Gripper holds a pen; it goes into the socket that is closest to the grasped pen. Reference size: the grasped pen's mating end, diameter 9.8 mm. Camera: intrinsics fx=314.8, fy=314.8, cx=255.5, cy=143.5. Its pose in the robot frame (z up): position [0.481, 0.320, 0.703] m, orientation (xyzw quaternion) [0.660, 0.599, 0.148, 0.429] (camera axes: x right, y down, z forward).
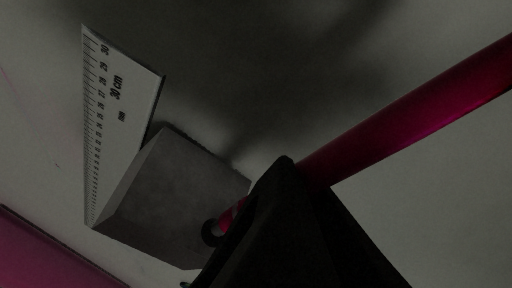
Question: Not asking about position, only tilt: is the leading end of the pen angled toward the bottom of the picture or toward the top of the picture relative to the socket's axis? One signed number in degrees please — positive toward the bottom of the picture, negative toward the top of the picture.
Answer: +6
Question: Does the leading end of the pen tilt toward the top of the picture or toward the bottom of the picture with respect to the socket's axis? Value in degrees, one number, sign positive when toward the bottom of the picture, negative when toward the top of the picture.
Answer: +6
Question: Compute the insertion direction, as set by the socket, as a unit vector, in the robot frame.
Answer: [0.60, -0.80, 0.00]
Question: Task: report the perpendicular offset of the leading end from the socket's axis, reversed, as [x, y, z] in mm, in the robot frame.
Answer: [0.1, 0.1, 1.5]
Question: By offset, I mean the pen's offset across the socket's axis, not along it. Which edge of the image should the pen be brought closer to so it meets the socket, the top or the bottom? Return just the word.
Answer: bottom
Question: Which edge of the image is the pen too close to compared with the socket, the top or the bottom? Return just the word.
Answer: top
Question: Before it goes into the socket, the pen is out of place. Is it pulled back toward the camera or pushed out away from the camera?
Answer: Pushed out
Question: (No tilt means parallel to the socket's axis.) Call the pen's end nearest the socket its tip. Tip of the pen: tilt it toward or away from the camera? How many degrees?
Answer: Toward, 8°
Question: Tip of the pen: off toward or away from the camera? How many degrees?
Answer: Away, 8°
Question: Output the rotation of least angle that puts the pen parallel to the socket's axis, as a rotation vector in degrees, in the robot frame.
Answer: [-1, 0, -10]
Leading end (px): (217, 228)
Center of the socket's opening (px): (213, 232)
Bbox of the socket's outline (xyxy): [201, 218, 226, 247]
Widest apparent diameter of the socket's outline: 29 px
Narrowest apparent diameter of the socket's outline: 25 px
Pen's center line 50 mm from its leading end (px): (272, 197)
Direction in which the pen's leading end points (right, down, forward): [-0.45, 0.42, 0.79]
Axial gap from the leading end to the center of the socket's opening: 2.2 mm
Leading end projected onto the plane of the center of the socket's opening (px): (215, 229)
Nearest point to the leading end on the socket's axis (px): (216, 231)
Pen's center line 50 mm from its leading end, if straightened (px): (292, 208)
